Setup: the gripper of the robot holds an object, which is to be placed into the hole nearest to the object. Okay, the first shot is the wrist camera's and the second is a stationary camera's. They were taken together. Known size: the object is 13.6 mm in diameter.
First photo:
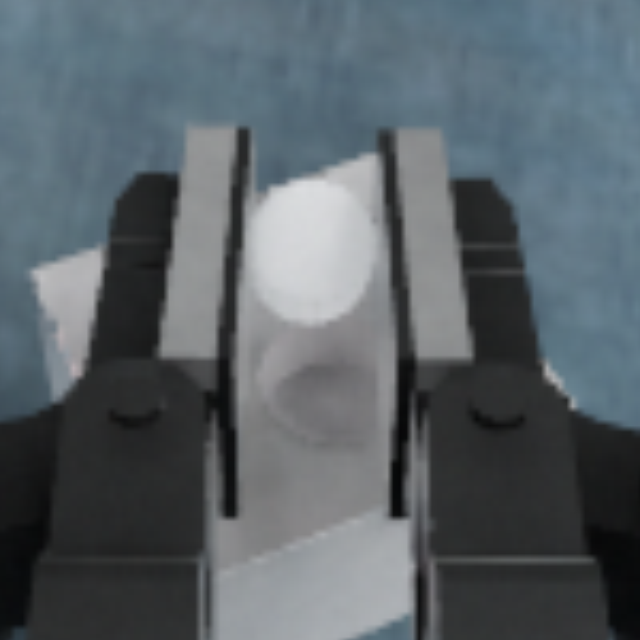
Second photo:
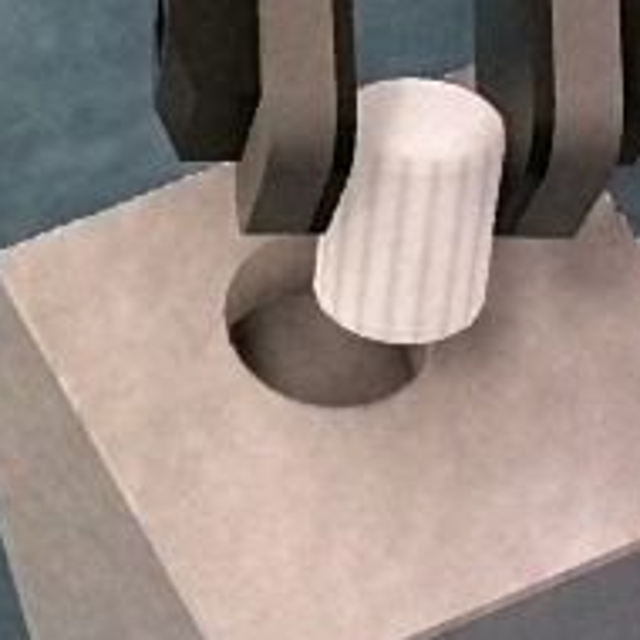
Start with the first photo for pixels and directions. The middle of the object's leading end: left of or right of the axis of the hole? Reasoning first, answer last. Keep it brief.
Leading end at [309, 267], hole at [336, 377]
Gap along the axis ≈ 13.0 mm
Pushed straight in, it lands at [308, 329]
Its miss has a component of 30.1 px left
Scale that way ≈ 8.25 px/mm
Offset = 30.1 / 8.25 = 3.6 mm
So: Left
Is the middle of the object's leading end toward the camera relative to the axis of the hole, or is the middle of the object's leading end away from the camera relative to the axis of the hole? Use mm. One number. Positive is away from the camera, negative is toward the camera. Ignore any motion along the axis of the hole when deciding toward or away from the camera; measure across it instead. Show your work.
The first photo: leading end at [309, 267], hole at [336, 377]
The second photo: leading end at [396, 306], hole at [330, 317]
Let g be the gap along the axis, d the offset away from the first photo's camera, and s the offset to the right in the first photo
s ≈ -3.6 mm
In the first photo it looks 12.6 mm out along the axis: 0.54 g + 0.84 d + 0.01 s = 12.6
In the second photo it looks 2.1 mm out along the axis: 0.53 g - 0.82 d - 0.19 s = 2.1
Solving: g = 13.0 mm, d = 6.7 mm
So: 6.7
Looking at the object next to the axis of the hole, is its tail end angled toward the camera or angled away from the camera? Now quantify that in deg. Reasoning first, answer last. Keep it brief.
If it were straight, the object would be seen about 36° from end-on
It's seen about 10° from end-on
Its tail end leans 36 - 10 = 26° toward the camera, so its leading end points away from the camera
So: 26° toward
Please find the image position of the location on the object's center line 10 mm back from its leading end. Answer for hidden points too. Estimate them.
[311, 253]
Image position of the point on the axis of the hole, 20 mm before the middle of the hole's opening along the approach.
[341, 281]
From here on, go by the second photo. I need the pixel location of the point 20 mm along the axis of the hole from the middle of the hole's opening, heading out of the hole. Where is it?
[361, 190]
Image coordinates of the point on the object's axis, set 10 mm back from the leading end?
[409, 202]
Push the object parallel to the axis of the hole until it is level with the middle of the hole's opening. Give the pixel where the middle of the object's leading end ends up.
[374, 385]
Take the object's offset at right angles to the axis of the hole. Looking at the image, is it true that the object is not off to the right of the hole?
No
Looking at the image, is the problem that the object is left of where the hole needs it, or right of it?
It's right of it.
